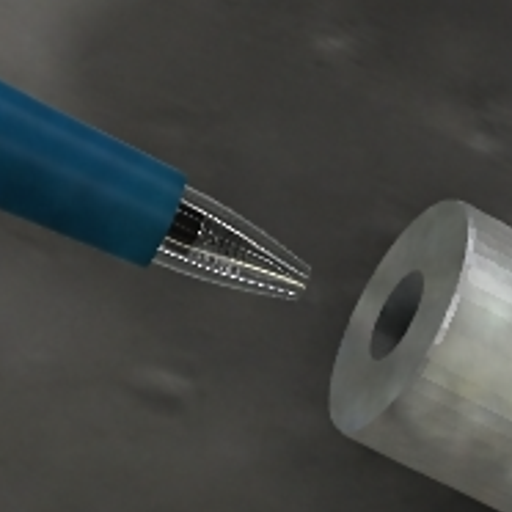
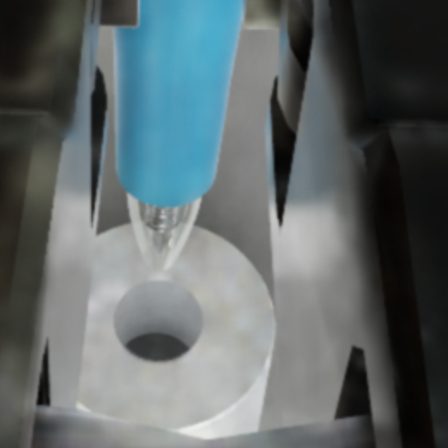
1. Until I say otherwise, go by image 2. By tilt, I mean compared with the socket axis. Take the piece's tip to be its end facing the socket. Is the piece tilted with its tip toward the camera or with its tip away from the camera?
It's tilted 6.6° with its tip toward the camera.

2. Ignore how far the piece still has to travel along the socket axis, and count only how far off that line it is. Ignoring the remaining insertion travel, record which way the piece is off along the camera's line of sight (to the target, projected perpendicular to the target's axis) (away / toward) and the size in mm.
Away, 3 mm

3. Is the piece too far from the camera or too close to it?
Too far from the camera, by 3 mm.

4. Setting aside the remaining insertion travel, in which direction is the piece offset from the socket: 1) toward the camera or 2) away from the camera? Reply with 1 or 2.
2
